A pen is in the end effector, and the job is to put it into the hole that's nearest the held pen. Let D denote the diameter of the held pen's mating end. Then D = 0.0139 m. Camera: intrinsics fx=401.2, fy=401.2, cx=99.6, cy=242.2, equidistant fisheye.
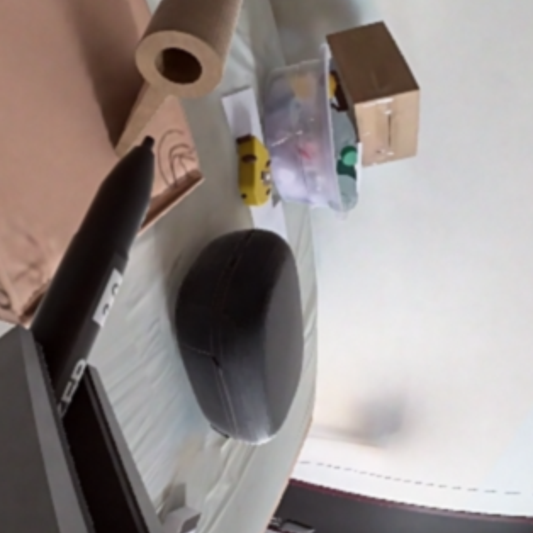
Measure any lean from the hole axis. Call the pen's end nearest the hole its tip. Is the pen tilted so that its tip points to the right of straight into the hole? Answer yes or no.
yes
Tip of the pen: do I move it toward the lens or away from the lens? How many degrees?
Toward the lens, 3°
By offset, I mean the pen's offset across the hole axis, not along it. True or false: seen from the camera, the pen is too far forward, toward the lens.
False
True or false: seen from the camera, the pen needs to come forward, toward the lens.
True
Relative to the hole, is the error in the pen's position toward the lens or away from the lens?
Away from the lens
